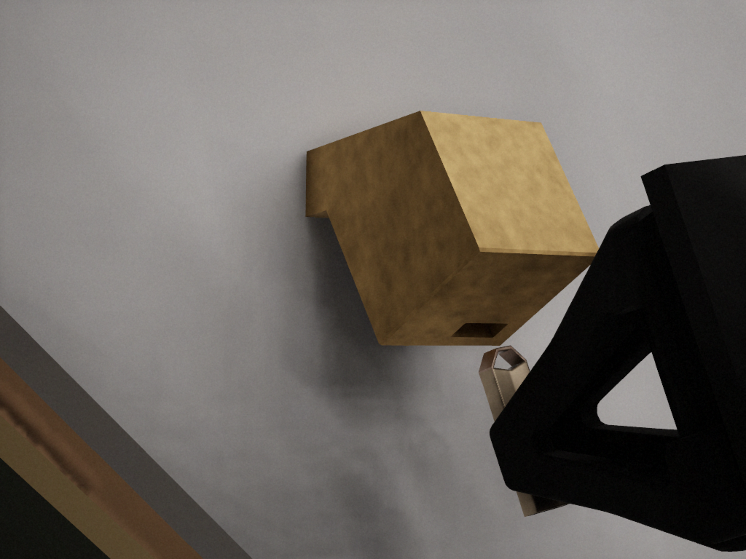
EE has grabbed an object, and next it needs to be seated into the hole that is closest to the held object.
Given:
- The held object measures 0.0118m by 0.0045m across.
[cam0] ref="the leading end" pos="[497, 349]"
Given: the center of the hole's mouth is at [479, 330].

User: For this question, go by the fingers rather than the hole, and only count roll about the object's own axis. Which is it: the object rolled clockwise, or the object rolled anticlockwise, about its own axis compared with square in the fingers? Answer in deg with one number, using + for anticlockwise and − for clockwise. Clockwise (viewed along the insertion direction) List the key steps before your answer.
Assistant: Across its leading end, its midline runs from [490, 352] to [503, 346]
Square in the fingers, that would run from [490, 352] to [503, 346]
So it's rolled about 0°
Answer: 0
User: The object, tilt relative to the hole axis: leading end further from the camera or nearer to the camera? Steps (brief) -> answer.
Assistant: If it were straight, the object would be seen about 68° from end-on
It's seen about 84° from end-on
Its rear end leans 84 - 68 = 16° further from the camera, so its leading end points nearer to the camera
Answer: Nearer
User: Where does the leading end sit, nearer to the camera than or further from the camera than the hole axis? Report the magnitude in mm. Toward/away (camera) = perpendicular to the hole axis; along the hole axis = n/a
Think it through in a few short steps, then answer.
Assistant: Leading end at [497, 349], hole at [479, 330]
Gap along the axis ≈ 5.2 mm
Pushed straight in, it lands at [489, 329]
Its miss has a component of 3.0 px further from the camera
Scale that way ≈ 1.74 px/mm
Offset = 3.0 / 1.74 = 1.7 mm
Answer: Further, 1.7 mm
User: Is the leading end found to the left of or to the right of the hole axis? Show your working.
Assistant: Leading end at [497, 349], hole at [479, 330]
Gap along the axis ≈ 5.2 mm
Pushed straight in, it lands at [489, 329]
Its miss has a component of 9.1 px to the right
Scale that way ≈ 4.45 px/mm
Offset = 9.1 / 4.45 = 2.0 mm
Answer: Right
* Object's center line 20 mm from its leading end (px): [524, 434]
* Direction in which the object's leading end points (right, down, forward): [-0.29, -0.94, 0.15]
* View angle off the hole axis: 67°
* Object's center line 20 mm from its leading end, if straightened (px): [530, 426]
